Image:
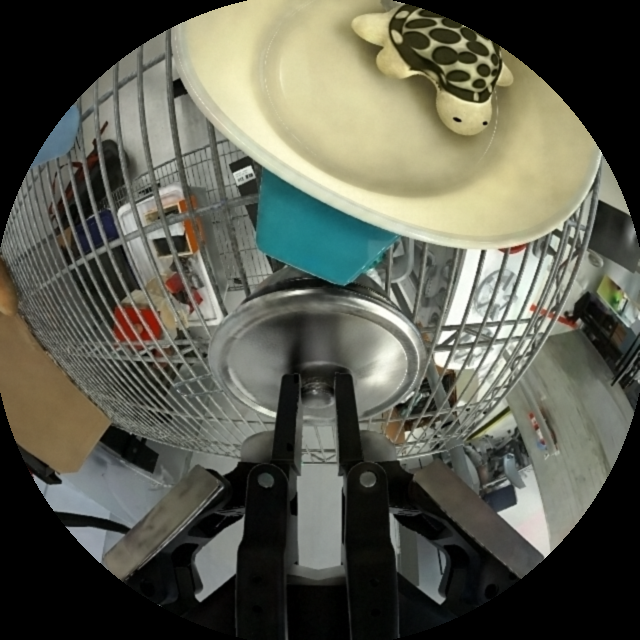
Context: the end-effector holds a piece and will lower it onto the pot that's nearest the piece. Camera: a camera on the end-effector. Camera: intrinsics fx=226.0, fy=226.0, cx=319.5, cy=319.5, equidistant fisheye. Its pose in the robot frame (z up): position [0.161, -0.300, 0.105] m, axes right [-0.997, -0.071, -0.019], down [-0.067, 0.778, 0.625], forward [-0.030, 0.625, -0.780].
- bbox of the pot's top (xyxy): [224, 278, 413, 410]

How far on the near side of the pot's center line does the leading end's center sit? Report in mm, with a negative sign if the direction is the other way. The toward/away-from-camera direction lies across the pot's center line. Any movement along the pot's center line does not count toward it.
6

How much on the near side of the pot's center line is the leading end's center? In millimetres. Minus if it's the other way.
6

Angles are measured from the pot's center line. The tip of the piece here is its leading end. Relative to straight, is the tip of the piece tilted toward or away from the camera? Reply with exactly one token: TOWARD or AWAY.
TOWARD

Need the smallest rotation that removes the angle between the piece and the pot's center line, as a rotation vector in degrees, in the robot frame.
[2, 1, 0]
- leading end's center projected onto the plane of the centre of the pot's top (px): [318, 356]
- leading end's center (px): [317, 380]
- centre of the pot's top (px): [318, 364]
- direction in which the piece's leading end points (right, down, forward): [0.00, -0.65, 0.76]

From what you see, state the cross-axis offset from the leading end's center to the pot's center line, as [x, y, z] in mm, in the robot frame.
[-0.7, 5.7, 0.0]

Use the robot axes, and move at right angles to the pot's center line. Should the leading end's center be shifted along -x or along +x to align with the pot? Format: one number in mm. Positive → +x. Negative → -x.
-1

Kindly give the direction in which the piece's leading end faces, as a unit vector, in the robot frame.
[0.02, -0.03, -1.00]
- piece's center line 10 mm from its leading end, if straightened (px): [316, 399]
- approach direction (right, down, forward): [0.02, -0.62, 0.78]
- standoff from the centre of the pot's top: 15 mm
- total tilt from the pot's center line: 2°
